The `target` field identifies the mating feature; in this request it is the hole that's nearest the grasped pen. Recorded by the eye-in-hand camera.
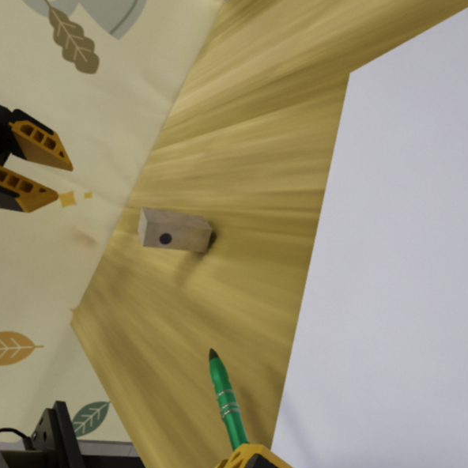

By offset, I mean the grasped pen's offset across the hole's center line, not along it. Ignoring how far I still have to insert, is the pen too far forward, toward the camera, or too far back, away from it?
It's too far back.
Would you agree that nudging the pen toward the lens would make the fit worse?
No
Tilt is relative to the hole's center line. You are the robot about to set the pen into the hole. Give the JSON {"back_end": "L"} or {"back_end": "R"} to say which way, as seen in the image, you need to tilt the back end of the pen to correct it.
{"back_end": "R"}
